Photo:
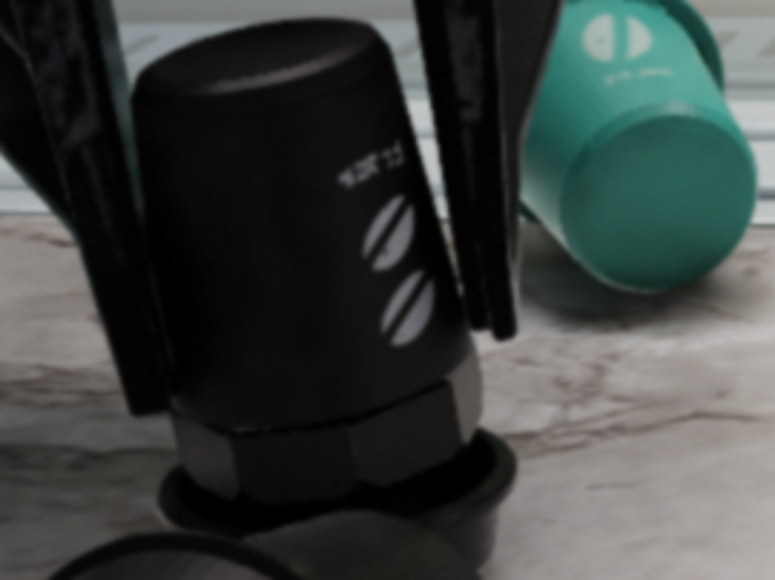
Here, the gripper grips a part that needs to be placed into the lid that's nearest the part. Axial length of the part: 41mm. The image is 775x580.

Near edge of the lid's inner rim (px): (342, 531)
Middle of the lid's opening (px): (335, 472)
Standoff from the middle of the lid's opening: 3 mm
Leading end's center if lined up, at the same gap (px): (332, 442)
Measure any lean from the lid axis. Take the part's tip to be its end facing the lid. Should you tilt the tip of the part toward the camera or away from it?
toward
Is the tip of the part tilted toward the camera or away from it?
away
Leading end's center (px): (336, 441)
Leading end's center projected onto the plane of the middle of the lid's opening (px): (339, 471)
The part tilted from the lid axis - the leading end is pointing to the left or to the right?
Right
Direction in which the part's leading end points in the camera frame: [0.19, 0.92, 0.34]
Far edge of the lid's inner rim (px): (330, 418)
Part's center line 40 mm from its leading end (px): (257, 60)
